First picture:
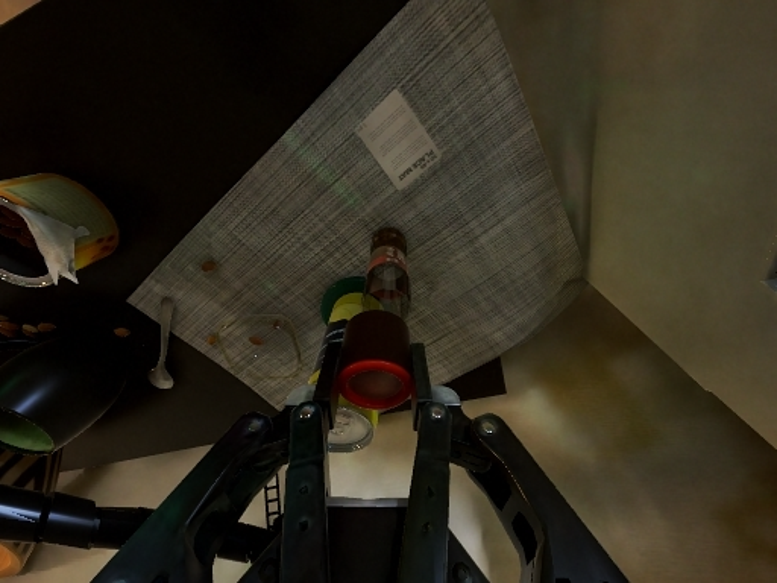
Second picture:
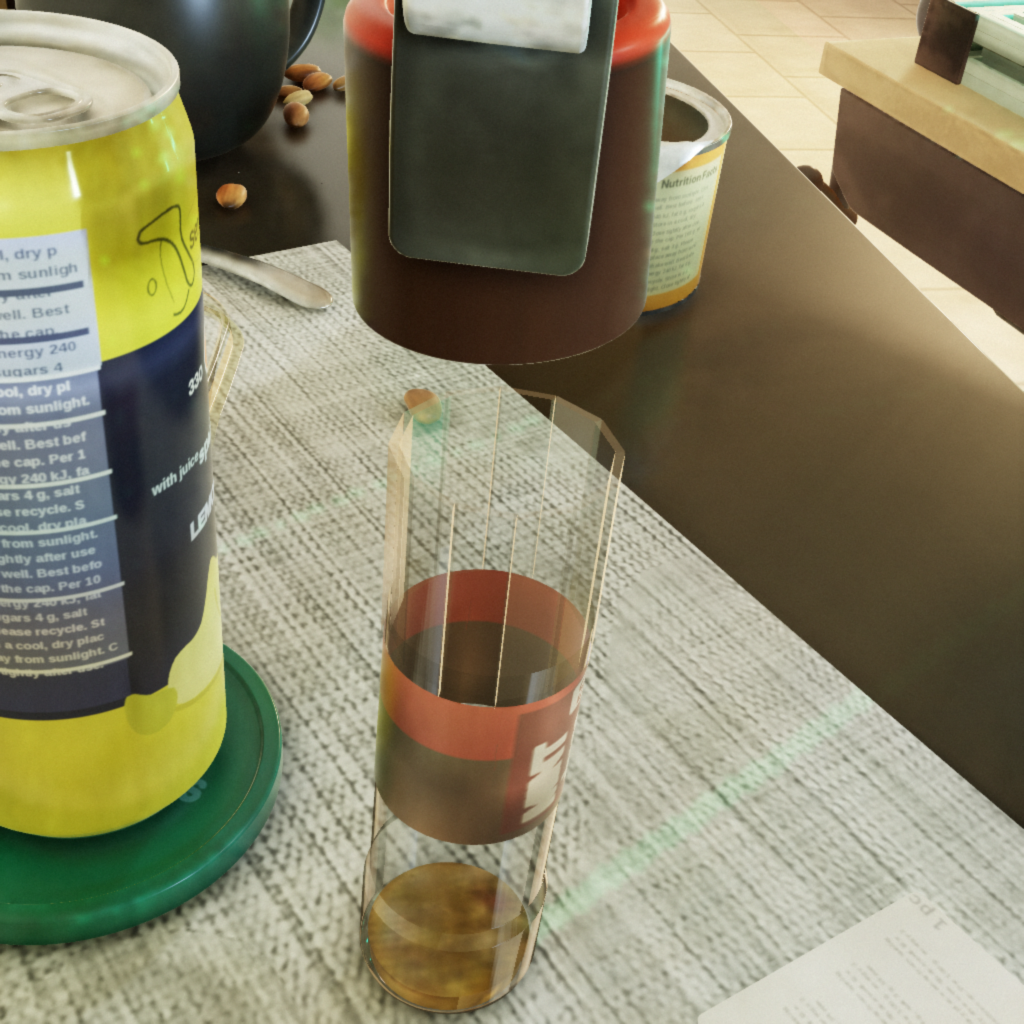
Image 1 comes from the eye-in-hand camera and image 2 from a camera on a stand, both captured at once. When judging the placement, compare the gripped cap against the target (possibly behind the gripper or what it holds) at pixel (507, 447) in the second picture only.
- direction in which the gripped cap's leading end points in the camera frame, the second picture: [-0.01, 0.80, 0.60]
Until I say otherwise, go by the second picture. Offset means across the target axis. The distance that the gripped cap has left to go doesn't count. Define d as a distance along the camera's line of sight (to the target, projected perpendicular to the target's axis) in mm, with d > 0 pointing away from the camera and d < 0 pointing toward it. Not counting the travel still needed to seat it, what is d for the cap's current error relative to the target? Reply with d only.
4.3
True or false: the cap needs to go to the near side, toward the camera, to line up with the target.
True
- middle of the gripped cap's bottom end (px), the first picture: (377,334)
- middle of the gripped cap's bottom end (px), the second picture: (499,292)
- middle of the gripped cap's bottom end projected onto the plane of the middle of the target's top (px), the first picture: (379,313)
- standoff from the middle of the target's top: 21.7 mm
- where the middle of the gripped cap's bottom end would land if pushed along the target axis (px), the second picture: (487,428)
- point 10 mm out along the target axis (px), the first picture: (385,318)
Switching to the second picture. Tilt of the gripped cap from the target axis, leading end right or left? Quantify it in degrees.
4 degrees right
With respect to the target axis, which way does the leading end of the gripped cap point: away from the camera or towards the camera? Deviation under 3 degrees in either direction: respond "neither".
neither
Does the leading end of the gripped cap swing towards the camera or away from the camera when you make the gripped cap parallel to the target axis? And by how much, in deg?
1 degree towards
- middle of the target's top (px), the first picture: (385,309)
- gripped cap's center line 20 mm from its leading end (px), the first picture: (375,361)
